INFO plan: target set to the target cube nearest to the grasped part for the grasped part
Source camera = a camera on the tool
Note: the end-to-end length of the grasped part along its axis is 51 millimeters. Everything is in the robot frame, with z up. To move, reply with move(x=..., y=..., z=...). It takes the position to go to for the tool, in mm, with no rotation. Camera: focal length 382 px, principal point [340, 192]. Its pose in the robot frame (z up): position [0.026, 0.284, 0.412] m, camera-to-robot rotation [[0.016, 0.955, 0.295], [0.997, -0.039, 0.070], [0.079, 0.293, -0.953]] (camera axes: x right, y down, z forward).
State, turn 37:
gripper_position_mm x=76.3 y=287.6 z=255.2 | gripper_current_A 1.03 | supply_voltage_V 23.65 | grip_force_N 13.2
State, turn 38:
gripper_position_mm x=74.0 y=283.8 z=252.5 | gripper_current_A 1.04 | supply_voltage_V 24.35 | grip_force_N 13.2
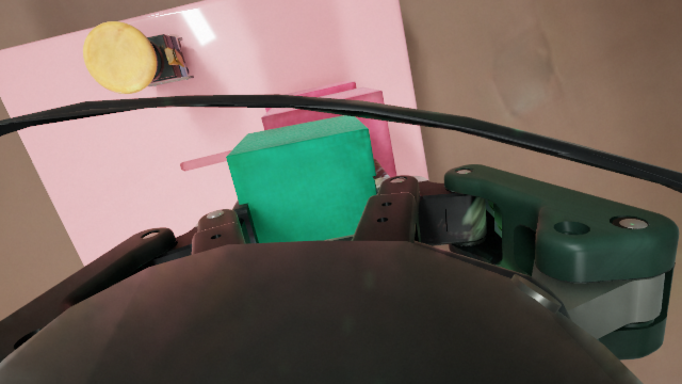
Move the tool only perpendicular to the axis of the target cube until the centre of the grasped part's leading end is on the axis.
move(x=72.0, y=296.2, z=252.5)
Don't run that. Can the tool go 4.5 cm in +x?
move(x=119.0, y=283.8, z=252.5)
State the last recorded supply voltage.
24.35 V
